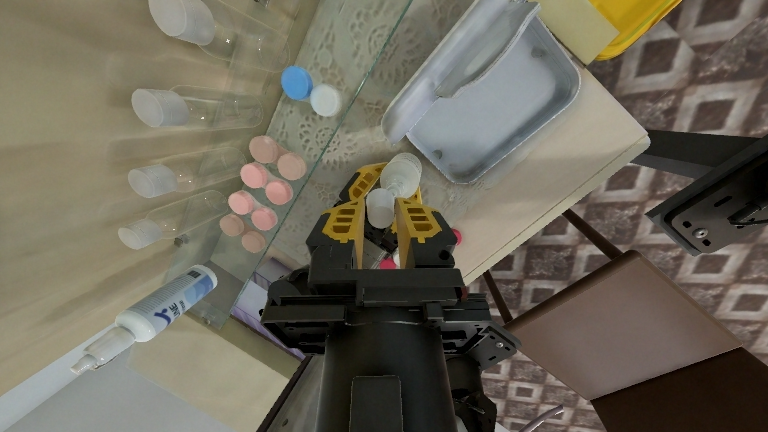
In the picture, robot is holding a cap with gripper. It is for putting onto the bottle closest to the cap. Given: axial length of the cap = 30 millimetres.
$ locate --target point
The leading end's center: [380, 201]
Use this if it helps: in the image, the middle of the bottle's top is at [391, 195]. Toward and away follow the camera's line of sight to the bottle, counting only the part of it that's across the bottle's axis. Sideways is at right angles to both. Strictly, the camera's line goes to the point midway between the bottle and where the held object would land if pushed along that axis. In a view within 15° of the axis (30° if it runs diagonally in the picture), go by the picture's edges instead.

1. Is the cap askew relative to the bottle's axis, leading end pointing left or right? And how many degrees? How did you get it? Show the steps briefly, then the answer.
Leading end at [380, 201]
30 mm back along its center line: [381, 217]
If it were straight, that would be at [372, 214]
The difference has a component of 8.8 px right
At about 1.31 px/mm, that's 8.8 / 1.31 = 6.7 mm
Its tail end leans asin(6.7 / 30) = 13° that way, so its leading end points left
Final answer: Left, 13°

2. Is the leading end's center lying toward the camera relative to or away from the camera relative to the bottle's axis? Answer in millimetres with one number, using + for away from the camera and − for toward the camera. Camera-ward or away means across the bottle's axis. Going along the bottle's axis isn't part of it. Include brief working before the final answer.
Leading end at [380, 201], bottle at [391, 195]
Gap along the axis ≈ 13.7 mm
Pushed straight on, it lands at [383, 196]
Its miss has a component of 5.1 px away from the camera
Scale that way ≈ 1.01 px/mm
Offset = 5.1 / 1.01 = 5.0 mm
Final answer: 5.0
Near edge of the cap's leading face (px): [386, 189]
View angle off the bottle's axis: 21°
